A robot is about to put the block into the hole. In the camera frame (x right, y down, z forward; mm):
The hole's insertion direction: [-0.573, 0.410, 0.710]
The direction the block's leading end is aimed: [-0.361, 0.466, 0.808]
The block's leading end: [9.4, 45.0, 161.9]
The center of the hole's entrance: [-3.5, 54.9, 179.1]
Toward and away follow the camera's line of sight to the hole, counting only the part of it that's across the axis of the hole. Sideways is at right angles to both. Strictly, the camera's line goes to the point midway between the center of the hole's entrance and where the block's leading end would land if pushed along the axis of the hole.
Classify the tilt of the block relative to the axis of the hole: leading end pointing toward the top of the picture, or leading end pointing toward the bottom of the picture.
down
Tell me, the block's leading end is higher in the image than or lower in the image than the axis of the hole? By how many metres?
0.0002 m higher
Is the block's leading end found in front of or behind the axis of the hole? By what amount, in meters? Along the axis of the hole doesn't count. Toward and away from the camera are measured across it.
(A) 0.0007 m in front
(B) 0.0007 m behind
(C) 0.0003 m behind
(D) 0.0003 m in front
A
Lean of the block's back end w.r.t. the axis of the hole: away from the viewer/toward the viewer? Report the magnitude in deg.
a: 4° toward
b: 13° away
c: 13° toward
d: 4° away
c
